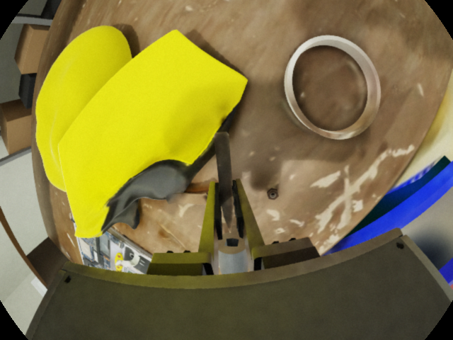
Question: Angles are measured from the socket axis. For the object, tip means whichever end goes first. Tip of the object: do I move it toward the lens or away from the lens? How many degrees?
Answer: Toward the lens, 16°
